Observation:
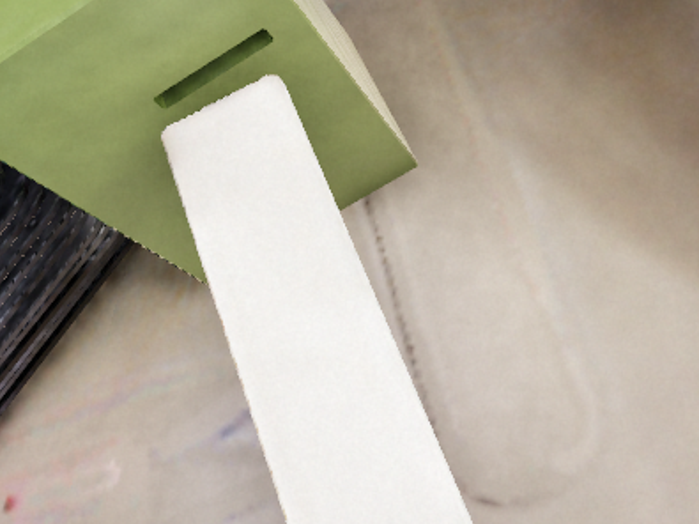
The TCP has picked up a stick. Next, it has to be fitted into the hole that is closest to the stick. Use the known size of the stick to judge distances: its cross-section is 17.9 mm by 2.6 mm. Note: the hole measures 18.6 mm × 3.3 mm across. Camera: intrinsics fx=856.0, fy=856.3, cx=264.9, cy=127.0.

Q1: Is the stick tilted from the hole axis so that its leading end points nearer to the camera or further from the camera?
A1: nearer
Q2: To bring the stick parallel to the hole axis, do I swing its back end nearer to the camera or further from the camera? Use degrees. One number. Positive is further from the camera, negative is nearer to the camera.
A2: -8
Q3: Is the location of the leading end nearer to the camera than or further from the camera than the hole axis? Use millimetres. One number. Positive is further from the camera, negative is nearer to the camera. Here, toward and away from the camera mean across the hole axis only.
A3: 0.1
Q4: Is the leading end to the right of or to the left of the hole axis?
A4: left
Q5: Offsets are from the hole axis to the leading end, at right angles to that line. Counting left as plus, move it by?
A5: -0.8 mm
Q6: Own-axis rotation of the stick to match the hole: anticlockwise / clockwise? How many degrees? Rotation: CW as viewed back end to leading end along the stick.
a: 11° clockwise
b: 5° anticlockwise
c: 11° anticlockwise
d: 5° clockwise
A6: b
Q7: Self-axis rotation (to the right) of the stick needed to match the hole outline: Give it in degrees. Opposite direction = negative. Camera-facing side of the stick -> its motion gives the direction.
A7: -5
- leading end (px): (219, 103)
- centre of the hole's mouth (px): (213, 69)
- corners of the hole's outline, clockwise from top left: (151, 99), (264, 27), (275, 40), (164, 110)
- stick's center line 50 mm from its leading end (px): (362, 482)
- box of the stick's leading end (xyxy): [157, 68, 282, 137]
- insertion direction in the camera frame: [-0.31, -0.73, 0.61]
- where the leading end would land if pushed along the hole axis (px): (207, 72)
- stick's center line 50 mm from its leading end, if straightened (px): (358, 469)
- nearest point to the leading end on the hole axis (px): (225, 101)
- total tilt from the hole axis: 8°
